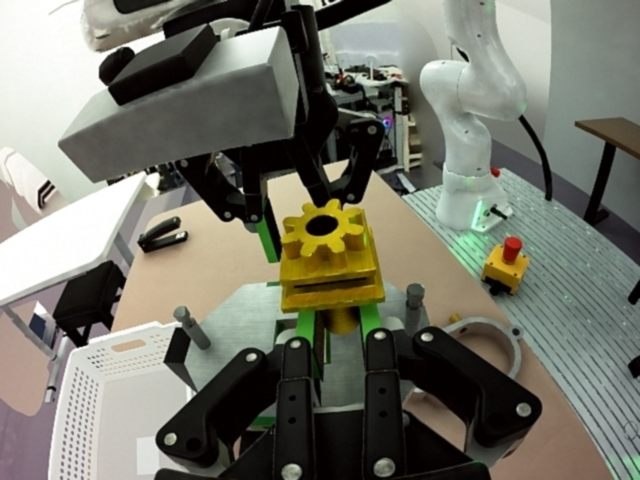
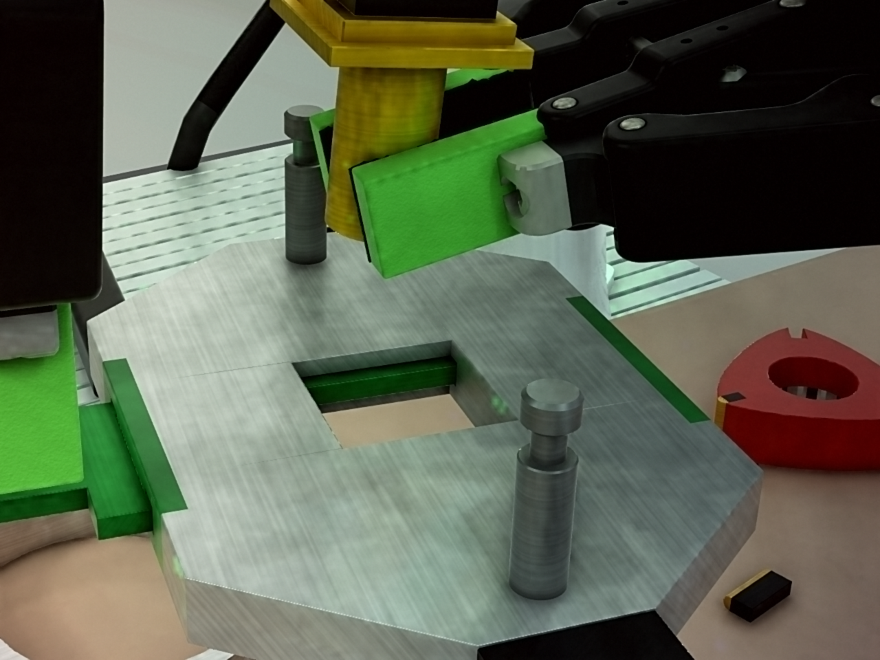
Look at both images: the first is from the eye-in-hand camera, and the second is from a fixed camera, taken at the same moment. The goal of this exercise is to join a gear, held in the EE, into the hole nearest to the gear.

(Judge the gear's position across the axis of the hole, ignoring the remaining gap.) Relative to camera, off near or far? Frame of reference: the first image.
Near
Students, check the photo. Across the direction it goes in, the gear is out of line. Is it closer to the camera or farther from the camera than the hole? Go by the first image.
Closer
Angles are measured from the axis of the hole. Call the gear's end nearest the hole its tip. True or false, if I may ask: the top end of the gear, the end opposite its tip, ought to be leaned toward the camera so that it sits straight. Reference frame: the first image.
False
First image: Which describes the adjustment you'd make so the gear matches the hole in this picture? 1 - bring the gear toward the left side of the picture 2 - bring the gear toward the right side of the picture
1
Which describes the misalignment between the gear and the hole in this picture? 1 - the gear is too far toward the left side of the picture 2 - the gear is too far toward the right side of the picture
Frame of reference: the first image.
2
